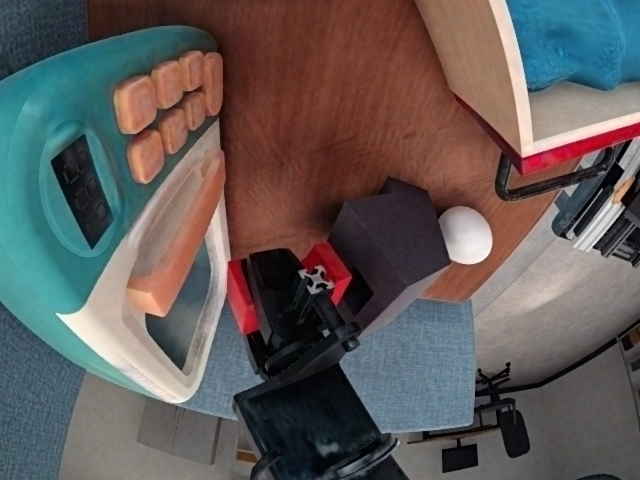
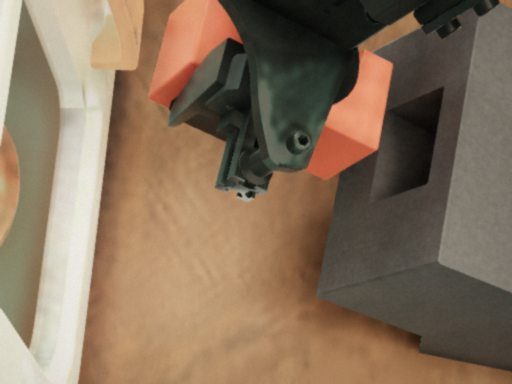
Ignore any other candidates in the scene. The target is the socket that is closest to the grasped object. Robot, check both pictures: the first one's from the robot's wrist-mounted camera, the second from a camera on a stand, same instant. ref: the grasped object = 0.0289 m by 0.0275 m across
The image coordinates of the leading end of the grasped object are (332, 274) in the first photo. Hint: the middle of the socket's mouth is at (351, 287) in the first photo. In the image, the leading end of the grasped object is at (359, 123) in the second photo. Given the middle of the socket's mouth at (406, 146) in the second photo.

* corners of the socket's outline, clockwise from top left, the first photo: (348, 255), (374, 294), (354, 316), (332, 281)
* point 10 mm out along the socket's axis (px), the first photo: (338, 292)
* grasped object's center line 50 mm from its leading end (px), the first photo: (252, 295)
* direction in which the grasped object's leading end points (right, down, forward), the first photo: [0.84, -0.16, 0.52]
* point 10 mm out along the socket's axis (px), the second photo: (377, 133)
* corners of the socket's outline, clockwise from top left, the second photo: (385, 111), (444, 85), (427, 183), (368, 204)
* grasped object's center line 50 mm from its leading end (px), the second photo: (210, 51)
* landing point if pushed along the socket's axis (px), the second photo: (389, 135)
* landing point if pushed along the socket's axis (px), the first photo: (346, 269)
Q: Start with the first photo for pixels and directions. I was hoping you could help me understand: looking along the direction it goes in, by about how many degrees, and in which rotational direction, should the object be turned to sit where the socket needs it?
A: 6° clockwise
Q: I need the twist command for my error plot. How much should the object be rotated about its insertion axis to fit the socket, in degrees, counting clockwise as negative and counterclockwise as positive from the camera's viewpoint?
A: -6°
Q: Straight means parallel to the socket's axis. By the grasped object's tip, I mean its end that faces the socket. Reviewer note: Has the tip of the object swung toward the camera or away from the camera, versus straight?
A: The tip has swung 2° away from the camera.
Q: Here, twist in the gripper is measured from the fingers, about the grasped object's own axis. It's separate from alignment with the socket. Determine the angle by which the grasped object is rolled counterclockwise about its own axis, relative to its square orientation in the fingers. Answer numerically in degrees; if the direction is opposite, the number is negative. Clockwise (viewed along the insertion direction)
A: 2
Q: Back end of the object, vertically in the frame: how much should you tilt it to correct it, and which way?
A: 3°, down
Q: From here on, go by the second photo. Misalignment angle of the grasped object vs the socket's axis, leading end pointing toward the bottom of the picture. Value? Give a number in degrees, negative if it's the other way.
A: 2
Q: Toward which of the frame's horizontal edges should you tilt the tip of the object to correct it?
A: Toward the top edge
